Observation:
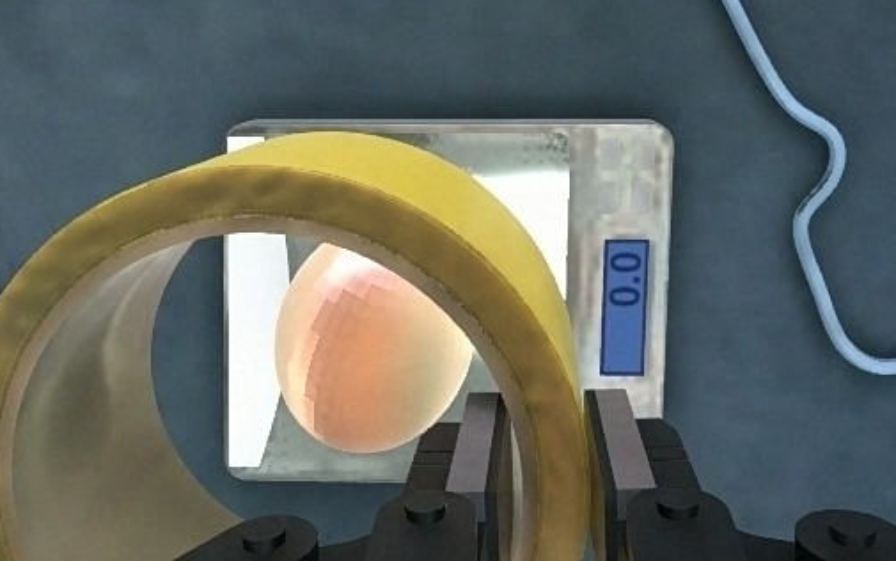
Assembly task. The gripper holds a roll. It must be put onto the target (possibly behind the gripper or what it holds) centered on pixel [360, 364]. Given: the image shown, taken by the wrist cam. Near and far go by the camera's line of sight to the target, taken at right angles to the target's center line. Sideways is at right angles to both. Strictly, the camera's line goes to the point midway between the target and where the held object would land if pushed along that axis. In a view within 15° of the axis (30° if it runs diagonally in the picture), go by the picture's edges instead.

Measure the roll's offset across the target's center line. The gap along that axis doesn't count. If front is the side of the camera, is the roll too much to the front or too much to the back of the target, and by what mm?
Too much to the front, 1.4 mm.
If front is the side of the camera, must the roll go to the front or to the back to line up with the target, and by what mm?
To the back, 1.4 mm.
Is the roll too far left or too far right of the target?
left
